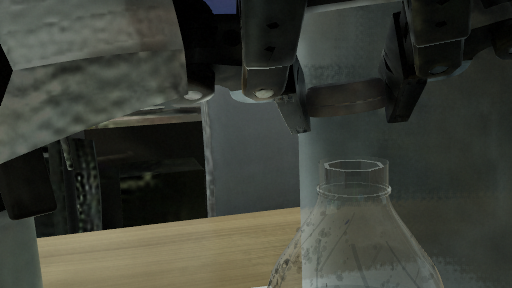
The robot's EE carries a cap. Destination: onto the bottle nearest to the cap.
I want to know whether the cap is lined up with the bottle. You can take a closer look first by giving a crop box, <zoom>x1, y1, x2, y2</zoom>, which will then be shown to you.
<zoom>270, 40, 410, 180</zoom>
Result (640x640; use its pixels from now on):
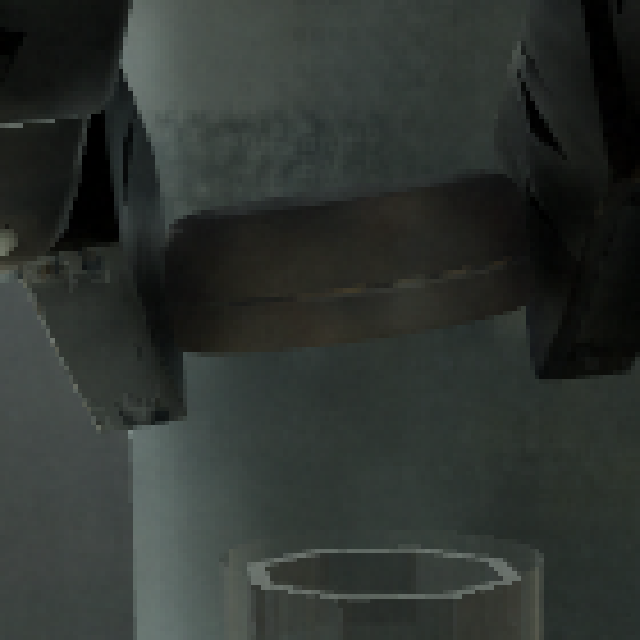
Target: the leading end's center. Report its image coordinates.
(352, 324)
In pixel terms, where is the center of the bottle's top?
(380, 571)
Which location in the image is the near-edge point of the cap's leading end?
(352, 343)
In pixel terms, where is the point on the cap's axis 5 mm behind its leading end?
(343, 256)
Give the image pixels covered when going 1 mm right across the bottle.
13.4
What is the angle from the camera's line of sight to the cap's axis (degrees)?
84
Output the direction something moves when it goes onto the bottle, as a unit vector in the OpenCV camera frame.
[0.04, 0.99, 0.15]
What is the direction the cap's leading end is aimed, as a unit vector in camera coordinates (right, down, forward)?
[0.15, 0.98, 0.14]
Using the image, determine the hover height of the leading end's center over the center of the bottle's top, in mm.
19.1
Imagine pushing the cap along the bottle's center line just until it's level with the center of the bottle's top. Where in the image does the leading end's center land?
(355, 578)
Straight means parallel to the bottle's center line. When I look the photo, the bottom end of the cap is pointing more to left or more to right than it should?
right
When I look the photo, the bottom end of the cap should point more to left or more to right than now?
left
